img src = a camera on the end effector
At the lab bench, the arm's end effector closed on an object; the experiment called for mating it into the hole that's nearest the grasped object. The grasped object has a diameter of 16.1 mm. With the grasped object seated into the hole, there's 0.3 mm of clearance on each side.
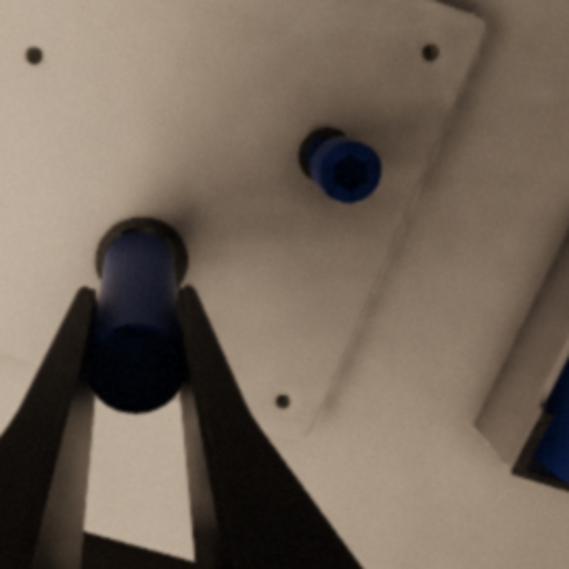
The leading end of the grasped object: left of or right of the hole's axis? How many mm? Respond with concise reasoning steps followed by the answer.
Leading end at (139,263), hole at (141,261)
Gap along the axis ≈ 1.3 mm
Pushed straight in, it lands at (139,261)
Its miss has a component of 2.6 px left
Scale that way ≈ 4.25 px/mm
Offset = 2.6 / 4.25 = 0.6 mm
Answer: left, 0.6 mm

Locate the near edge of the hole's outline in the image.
(141,226)

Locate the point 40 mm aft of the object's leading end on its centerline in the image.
(136,343)

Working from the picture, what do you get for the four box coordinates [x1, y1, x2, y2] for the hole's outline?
[105, 226, 178, 295]

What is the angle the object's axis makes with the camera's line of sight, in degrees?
20 deg

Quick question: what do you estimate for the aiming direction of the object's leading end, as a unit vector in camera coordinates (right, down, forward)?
[-0.01, -0.23, 0.97]

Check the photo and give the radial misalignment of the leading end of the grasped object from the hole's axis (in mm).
0.6 mm
